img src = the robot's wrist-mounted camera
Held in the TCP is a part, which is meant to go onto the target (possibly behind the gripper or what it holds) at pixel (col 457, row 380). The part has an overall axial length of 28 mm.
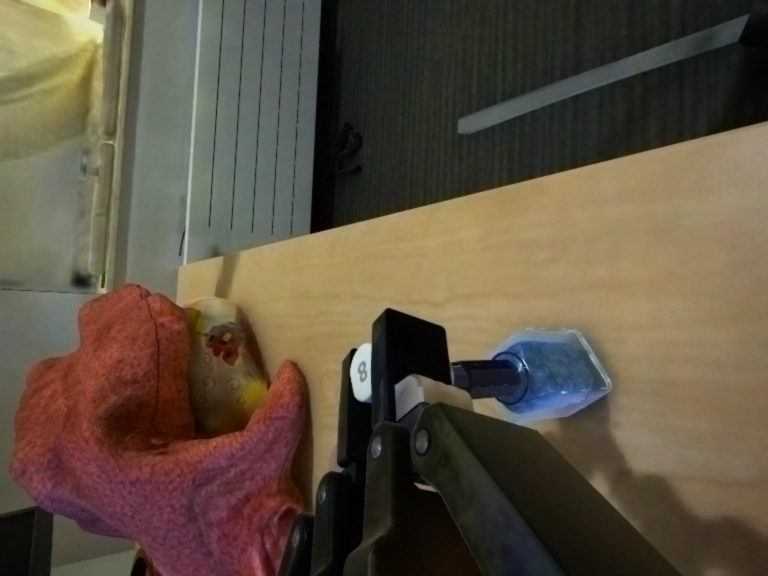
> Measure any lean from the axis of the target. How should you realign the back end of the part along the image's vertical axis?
Tilt it down
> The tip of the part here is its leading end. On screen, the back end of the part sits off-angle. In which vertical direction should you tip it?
Down
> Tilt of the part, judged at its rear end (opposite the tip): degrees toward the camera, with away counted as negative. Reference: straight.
-3°
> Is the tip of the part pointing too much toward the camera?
Yes
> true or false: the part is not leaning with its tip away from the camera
true
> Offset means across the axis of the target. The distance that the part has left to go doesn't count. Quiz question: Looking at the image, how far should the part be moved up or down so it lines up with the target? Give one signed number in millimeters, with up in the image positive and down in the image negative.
-1 mm
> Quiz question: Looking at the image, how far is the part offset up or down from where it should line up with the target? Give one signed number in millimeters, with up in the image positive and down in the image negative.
+1 mm
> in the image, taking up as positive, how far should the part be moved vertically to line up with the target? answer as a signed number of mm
-1 mm
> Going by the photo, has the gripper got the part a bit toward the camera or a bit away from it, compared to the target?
A bit away from the camera, 2 mm.
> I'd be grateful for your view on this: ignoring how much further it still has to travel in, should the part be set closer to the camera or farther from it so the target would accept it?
closer
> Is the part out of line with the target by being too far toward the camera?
No
